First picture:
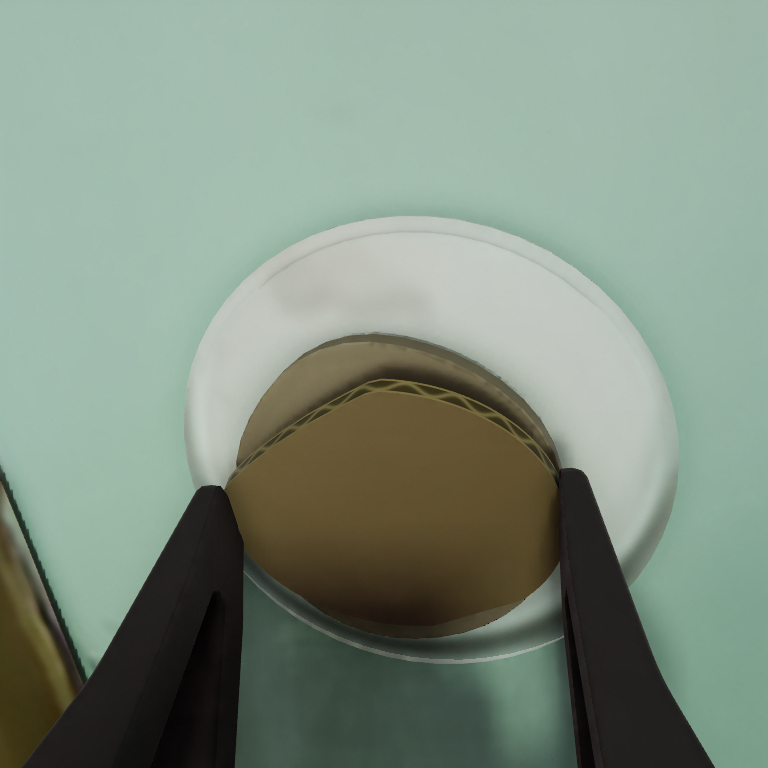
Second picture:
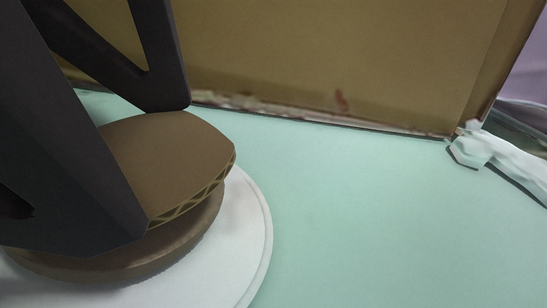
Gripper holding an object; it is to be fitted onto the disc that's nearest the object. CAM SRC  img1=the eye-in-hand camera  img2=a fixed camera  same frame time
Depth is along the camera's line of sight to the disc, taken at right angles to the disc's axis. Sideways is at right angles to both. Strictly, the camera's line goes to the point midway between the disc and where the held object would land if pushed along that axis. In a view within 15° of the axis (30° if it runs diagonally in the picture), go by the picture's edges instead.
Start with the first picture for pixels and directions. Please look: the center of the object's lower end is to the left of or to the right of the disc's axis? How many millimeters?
0.2 mm right
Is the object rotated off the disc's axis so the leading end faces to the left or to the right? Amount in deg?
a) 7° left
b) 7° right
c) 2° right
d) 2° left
a
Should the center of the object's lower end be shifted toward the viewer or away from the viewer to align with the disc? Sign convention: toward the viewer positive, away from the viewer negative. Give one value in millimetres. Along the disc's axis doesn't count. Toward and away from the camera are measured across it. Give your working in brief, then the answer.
The first picture: leading end at [393, 509], disc at [396, 498]
The second picture: leading end at [139, 161], disc at [129, 183]
Let g be the gap along the axis, d the offset away from the first picture's camera, and s the offset to the right in the first picture
s ≈ 0.2 mm
In the first picture it looks 1.8 mm out along the axis: 0.49 g + 0.87 d = 1.8
In the second picture it looks 5.7 mm out along the axis: 0.74 g + 0.46 d - 0.49 s = 5.7
Solving: g = 10.1 mm, d = -3.6 mm
Final answer: -3.6
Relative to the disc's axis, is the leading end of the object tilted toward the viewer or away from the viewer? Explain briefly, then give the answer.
If it were straight, the object would be seen about 30° from end-on
It's seen about 49° from end-on
Its tail end leans 49 - 30 = 19° away from the viewer, so its leading end points toward the viewer
Final answer: Toward
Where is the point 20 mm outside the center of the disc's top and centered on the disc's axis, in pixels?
[374, 561]
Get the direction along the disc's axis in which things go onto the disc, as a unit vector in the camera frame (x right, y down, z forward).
[0.18, -0.34, 0.92]
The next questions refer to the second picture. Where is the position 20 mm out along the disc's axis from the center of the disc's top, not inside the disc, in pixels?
[128, 124]
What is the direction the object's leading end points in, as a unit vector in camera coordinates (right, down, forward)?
[0.08, 0.82, 0.57]
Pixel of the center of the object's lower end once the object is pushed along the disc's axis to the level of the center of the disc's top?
[139, 188]
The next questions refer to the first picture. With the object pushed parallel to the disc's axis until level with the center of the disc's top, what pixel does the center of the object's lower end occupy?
[403, 481]
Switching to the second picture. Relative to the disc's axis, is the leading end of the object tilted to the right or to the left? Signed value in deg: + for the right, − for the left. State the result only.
19
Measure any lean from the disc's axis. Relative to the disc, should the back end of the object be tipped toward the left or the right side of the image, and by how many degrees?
Toward the right side, 19 degrees
